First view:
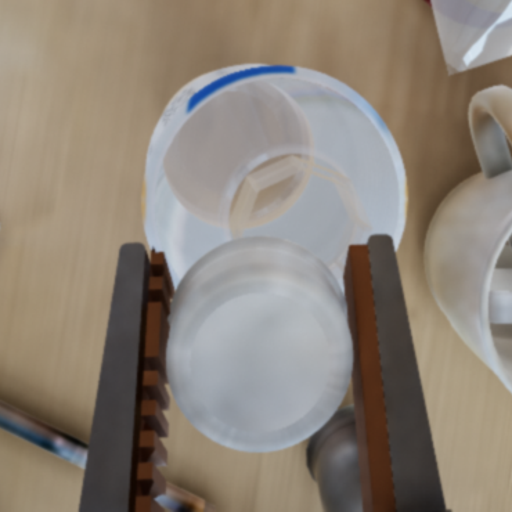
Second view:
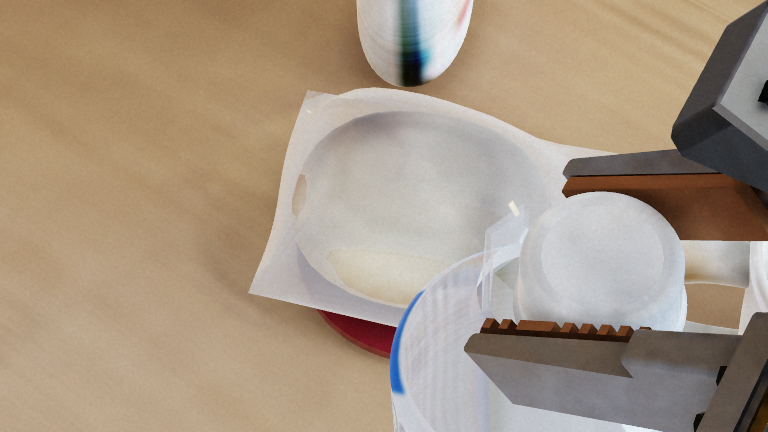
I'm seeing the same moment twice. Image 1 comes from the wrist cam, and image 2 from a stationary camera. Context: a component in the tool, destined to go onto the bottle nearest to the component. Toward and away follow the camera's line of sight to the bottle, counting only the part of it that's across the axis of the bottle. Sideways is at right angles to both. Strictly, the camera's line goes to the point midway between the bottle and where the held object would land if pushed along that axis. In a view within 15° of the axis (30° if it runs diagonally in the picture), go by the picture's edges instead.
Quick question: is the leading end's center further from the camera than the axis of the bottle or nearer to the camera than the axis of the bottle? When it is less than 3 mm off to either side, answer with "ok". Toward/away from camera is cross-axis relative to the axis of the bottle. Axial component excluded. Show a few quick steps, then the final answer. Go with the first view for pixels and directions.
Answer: The first view: leading end at (258, 325), bottle at (303, 233)
The second view: leading end at (599, 306), bottle at (547, 254)
Let g be the gap along the axis, d the offset away from the first view's camera, and s the offset to the right in the first view
s ≈ -14.0 mm
In the first view it looks 6.8 mm out along the axis: 0.24 g + 0.95 d + 0.2 s = 6.8
In the second view it looks -8.6 mm out along the axis: 0.58 g + 0.04 d + 0.81 s = -8.6
Solving: g = 4.1 mm, d = 9.1 mm
Final answer: Further
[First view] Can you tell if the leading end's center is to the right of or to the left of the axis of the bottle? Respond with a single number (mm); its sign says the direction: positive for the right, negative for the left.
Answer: -14.0
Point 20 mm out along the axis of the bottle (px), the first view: (324, 258)
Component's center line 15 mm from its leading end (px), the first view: (260, 357)
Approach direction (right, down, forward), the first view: [-0.14, 0.02, 0.99]
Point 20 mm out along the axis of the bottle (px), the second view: (550, 187)
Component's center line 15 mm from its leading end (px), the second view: (601, 262)
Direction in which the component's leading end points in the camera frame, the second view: [0.07, 0.53, 0.84]
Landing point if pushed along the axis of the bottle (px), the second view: (598, 319)
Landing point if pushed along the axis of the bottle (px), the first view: (256, 317)
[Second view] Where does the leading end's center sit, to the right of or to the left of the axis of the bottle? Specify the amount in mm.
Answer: Right, 10.0 mm
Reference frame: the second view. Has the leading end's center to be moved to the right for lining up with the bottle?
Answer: No
